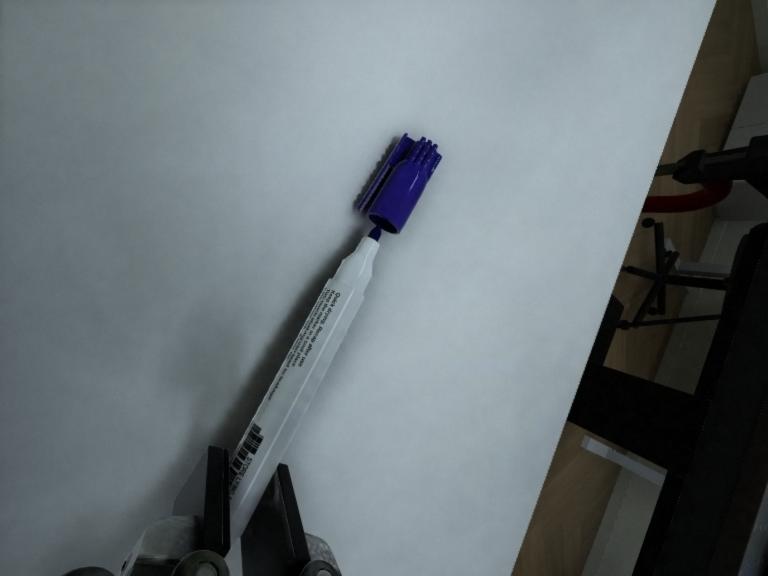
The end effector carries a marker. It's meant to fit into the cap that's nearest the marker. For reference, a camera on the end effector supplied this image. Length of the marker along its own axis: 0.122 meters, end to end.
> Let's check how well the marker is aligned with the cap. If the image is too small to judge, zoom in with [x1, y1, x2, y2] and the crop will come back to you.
[330, 190, 430, 290]
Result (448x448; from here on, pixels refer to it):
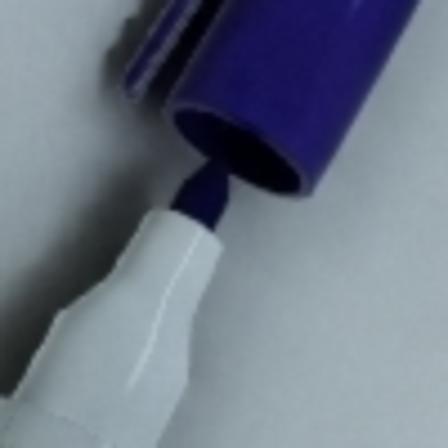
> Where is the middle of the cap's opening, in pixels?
(237, 152)
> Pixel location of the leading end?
(223, 160)
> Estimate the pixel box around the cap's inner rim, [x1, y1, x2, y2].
[174, 108, 301, 193]
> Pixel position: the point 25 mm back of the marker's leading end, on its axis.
(93, 405)
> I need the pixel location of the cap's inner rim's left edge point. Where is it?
(174, 113)
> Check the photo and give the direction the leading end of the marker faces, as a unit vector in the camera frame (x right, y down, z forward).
[0.44, -0.87, 0.22]
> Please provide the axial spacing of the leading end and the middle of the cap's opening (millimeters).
2.0 mm
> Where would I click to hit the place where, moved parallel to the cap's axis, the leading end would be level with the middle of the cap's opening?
(234, 141)
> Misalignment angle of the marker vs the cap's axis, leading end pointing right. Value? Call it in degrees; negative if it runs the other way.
-2
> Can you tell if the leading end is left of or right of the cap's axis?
left
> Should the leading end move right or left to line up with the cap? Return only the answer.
right
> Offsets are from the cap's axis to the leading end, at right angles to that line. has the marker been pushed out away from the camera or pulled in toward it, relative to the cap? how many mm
pulled in toward the camera, 2.1 mm
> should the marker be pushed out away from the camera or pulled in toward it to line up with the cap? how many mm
pushed out away from the camera, 2.1 mm
